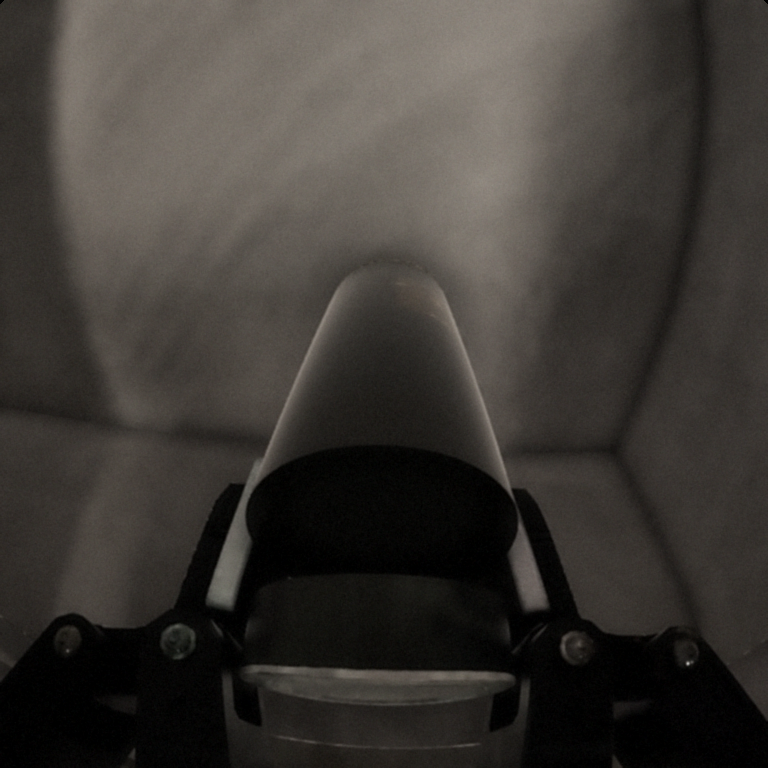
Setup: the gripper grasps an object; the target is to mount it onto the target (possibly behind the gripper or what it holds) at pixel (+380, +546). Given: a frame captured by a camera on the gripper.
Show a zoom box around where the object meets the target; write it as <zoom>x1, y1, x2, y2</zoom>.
<zoom>140, 298, 610, 768</zoom>
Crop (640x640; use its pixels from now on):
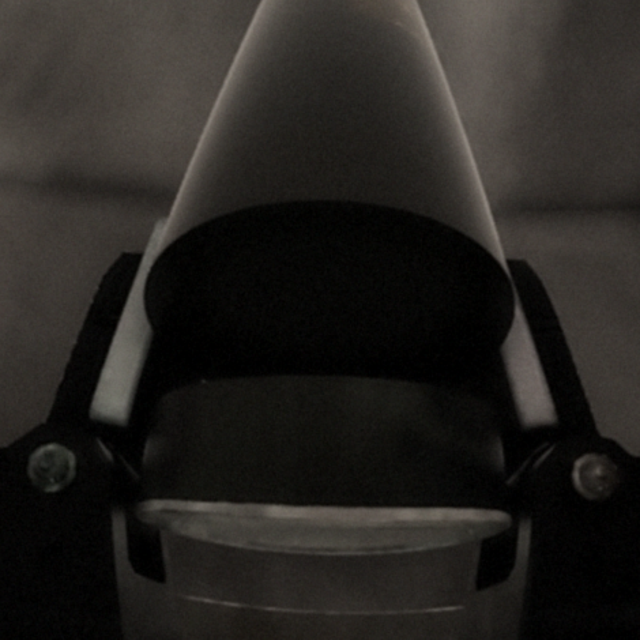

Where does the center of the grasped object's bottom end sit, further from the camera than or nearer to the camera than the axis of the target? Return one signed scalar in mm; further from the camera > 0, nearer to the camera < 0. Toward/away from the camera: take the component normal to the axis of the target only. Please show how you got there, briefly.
Leading end at x=323, y=441, target at x=326, y=337
Gap along the axis ≈ 7.4 mm
Pushed straight on, it lands at x=326, y=389
Its miss has a component of 51.6 px further from the camera
Scale that way ≈ 4.05 px/mm
Offset = 51.6 / 4.05 = 12.7 mm
Answer: +12.7

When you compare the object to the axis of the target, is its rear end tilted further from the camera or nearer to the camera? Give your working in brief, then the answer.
Leading end at x=323, y=441
10 mm back along its center line: x=321, y=519
If it were straight, that would be at x=320, y=518
The difference has a component of 1.3 px further from the camera
At about 1.76 px/mm, that's 1.3 / 1.76 = 0.7 mm
Its rear end leans asin(0.7 / 10) = 4° that way, so its leading end points nearer to the camera
Answer: further

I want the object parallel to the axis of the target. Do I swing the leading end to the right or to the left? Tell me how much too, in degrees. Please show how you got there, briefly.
Leading end at x=323, y=441
10 mm back along its center line: x=321, y=519
If it were straight, that would be at x=320, y=518
The difference has a component of 1.3 px to the right
At about 9.09 px/mm, that's 1.3 / 9.09 = 0.1 mm
Its rear end leans asin(0.1 / 10) = 1° that way, so its leading end points to the left
Answer: 1° right

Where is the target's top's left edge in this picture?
x=146, y=320

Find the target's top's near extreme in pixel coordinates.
x=332, y=198

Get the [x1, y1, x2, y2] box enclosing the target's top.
[146, 200, 514, 413]

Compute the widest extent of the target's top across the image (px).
368

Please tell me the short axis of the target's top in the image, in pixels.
209

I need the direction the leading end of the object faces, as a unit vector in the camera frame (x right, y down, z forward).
[0.02, -0.59, 0.80]
